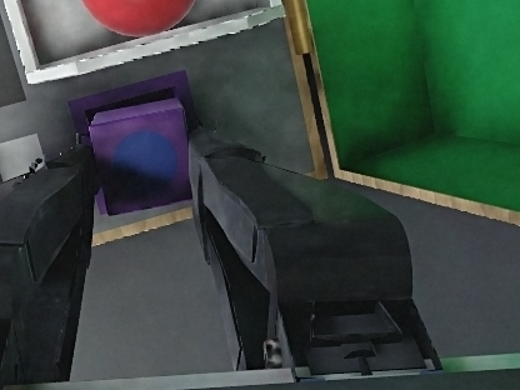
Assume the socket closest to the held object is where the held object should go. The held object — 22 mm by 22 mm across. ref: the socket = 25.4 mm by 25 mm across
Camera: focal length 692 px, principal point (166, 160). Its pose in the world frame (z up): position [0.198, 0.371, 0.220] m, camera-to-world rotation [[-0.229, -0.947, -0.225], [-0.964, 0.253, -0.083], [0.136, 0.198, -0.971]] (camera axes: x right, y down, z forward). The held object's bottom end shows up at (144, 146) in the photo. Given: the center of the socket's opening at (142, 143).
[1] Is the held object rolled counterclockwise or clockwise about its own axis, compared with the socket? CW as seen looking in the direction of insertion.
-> clockwise
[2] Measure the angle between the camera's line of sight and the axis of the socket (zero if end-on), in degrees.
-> 12°
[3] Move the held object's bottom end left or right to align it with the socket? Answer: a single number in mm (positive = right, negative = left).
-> -0.2
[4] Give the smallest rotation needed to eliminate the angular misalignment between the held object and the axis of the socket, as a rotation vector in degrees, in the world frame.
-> [6, -2, 0]
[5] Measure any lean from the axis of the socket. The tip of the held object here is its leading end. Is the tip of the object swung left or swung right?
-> It's swung right.
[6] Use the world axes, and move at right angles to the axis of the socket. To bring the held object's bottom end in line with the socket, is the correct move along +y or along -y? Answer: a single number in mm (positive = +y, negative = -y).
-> 0.2
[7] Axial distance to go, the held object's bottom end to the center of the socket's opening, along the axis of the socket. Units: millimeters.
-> Unclear when looking along the axis: roughly 0 to 17 mm. A side view would help.
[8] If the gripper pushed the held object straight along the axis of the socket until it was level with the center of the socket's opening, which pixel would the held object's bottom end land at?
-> (142, 143)
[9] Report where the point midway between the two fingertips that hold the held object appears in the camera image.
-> (142, 140)
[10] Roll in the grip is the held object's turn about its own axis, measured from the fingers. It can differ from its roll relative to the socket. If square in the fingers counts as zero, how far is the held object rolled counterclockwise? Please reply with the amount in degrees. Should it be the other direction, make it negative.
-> 8
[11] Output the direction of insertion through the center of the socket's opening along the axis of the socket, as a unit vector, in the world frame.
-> [0.00, 0.00, -1.00]
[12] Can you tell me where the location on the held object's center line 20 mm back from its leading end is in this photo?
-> (145, 161)
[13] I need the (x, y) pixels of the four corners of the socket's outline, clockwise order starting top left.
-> (83, 110), (177, 86), (197, 175), (107, 199)
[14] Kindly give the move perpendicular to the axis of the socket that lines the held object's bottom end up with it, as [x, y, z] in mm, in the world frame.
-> [-0.1, 0.2, 0.0]
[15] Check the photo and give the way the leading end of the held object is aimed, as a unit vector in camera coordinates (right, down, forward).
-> [-0.04, -0.19, 0.98]
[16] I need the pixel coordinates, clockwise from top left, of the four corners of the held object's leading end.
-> (94, 113), (178, 96), (193, 178), (111, 194)
